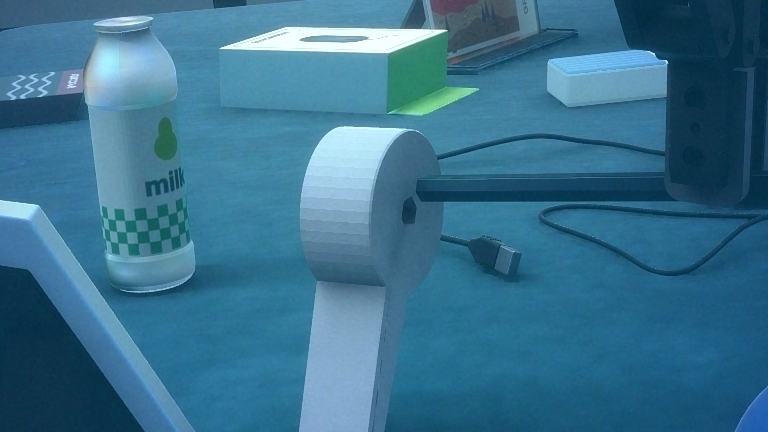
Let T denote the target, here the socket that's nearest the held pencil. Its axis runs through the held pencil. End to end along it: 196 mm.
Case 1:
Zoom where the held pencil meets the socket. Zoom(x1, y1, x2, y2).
zoom(370, 110, 550, 290)
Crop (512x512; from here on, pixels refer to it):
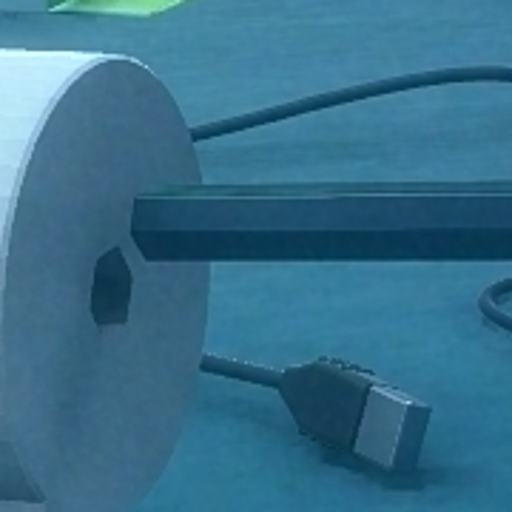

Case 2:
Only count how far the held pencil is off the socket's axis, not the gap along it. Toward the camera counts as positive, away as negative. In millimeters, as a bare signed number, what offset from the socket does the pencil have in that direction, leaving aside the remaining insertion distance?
2.5

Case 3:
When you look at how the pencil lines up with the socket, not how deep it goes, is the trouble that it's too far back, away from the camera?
No

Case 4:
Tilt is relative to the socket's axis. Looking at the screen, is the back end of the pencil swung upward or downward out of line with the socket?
upward

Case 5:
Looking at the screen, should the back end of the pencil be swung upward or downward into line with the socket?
downward

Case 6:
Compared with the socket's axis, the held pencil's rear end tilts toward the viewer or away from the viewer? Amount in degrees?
Toward, 7.4°
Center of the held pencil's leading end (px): [148, 223]
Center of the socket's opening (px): [111, 293]
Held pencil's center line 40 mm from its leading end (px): [474, 220]
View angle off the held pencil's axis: 57.2°
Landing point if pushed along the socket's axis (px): [105, 220]
